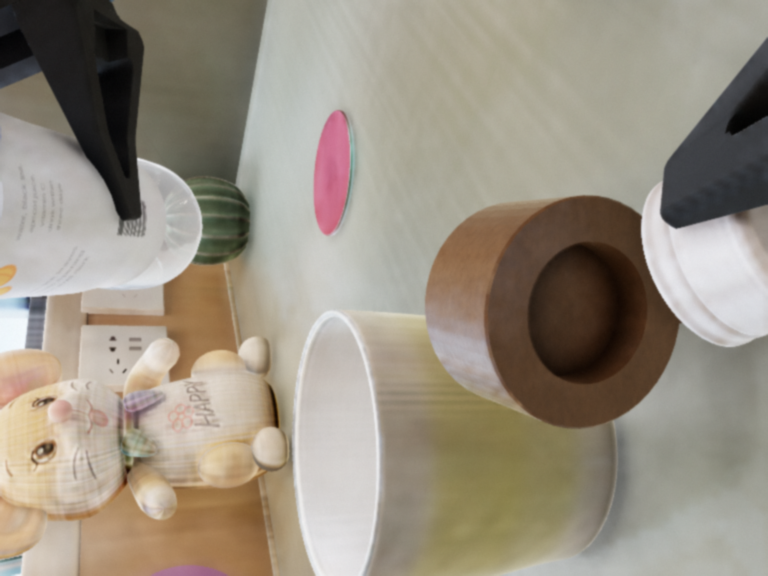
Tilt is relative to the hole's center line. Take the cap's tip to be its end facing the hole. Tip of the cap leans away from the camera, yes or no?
No

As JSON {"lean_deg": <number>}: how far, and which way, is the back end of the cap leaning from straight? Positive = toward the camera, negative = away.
{"lean_deg": -9}

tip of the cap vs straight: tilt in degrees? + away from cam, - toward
-9°

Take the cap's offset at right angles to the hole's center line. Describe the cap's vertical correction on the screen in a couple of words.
Move it down

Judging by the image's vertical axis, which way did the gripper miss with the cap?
Up

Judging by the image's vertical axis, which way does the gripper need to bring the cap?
Down

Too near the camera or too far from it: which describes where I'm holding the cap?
Too near the camera.

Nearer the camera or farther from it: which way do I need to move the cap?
Farther from it.

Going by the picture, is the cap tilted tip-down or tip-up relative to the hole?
tip-down

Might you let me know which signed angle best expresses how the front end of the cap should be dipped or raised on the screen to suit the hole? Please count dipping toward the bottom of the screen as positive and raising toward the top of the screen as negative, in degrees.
-22°

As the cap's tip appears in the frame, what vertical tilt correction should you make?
Tip tilted up
